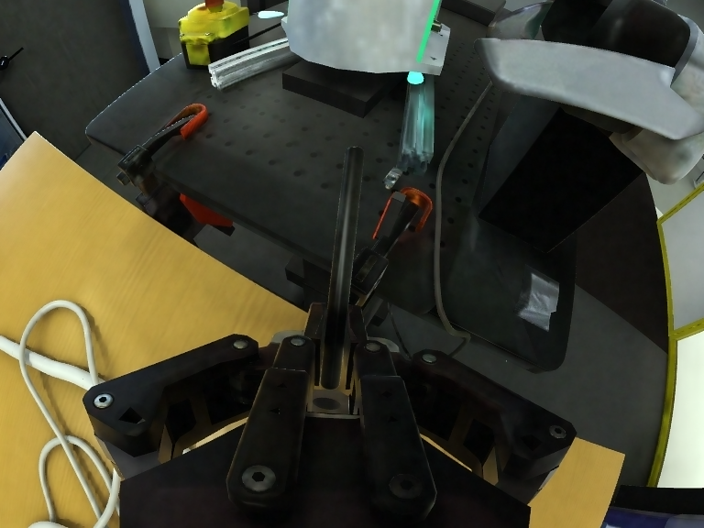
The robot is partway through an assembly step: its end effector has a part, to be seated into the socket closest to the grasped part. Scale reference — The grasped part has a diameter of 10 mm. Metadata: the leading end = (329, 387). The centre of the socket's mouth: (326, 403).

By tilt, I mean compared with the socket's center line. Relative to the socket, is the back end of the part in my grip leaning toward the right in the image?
No

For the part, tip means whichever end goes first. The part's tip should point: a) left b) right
a

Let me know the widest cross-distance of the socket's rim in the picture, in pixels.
28 px

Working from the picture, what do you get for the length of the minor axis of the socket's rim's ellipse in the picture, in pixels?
11 px

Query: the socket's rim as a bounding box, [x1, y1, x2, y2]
[312, 397, 340, 409]

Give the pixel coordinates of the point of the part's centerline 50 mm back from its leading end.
(339, 290)

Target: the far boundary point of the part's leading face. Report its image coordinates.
(330, 384)

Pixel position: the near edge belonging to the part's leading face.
(328, 391)

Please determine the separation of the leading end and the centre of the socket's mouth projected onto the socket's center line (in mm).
9 mm

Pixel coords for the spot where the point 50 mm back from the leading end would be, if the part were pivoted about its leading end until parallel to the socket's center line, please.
(345, 291)

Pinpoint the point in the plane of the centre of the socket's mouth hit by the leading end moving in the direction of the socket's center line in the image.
(327, 402)
